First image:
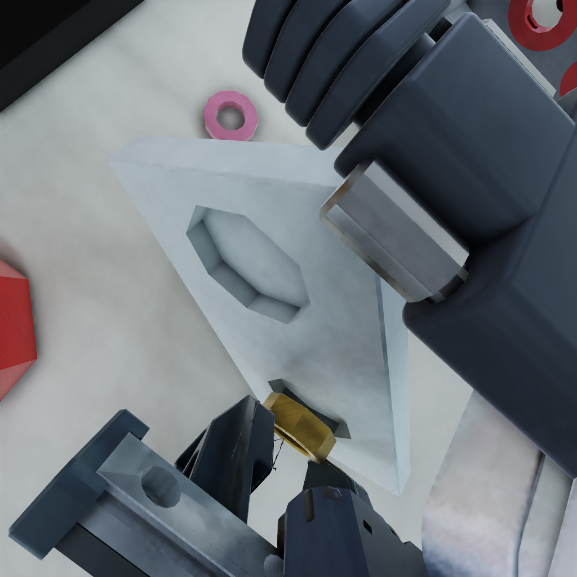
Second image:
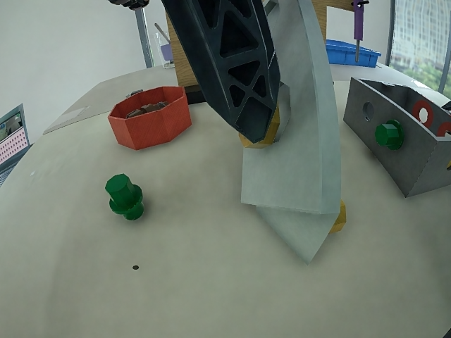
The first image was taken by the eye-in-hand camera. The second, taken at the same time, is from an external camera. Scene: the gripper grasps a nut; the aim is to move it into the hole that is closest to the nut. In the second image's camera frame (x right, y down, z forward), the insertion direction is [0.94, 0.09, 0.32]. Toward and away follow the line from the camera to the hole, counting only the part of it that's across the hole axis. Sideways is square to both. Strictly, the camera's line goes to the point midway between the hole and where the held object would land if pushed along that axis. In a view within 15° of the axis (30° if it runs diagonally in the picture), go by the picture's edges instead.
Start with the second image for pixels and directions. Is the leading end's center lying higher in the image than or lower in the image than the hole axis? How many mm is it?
5 mm lower
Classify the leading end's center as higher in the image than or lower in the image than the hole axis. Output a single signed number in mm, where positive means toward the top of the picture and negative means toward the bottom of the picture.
-5
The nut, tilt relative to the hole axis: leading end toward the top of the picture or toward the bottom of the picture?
Up
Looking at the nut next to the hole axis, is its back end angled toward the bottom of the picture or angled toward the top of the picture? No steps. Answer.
Down
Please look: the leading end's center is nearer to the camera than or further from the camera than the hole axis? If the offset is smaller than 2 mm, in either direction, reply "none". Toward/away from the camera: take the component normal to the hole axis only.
none
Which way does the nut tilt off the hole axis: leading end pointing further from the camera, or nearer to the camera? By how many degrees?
2° nearer
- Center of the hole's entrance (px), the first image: x=308, y=409
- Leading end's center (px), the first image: x=303, y=415
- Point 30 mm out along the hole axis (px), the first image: x=259, y=488
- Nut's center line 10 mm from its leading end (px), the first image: x=287, y=439
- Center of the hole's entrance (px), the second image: x=270, y=112
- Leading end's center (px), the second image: x=265, y=120
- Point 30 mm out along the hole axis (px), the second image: x=212, y=99
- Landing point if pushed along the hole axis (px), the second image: x=268, y=121
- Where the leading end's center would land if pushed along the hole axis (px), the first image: x=305, y=411
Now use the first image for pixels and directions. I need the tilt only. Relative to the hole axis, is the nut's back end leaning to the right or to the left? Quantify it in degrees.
2° left
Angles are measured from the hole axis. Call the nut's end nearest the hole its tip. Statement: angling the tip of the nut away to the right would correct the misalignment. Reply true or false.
false
